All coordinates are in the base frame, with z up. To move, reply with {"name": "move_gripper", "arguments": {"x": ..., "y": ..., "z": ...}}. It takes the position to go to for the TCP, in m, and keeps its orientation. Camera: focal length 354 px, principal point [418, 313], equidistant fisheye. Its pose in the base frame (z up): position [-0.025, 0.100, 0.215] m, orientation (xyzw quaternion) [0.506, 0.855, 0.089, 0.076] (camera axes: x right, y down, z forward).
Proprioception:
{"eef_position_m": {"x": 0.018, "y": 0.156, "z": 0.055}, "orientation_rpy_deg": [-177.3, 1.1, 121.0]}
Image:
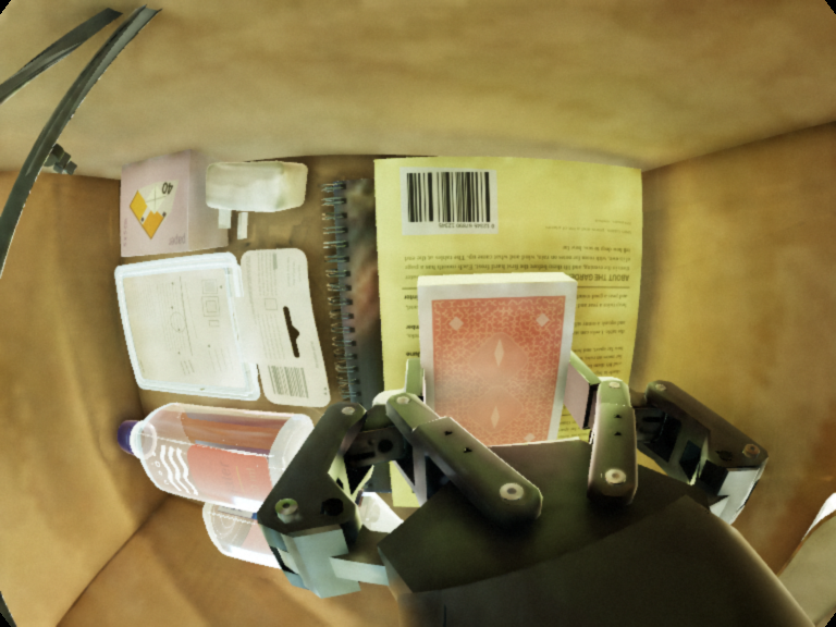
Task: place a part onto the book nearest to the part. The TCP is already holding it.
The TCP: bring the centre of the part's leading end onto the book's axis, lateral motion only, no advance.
{"name": "move_gripper", "arguments": {"x": 0.011, "y": 0.170, "z": 0.055}}
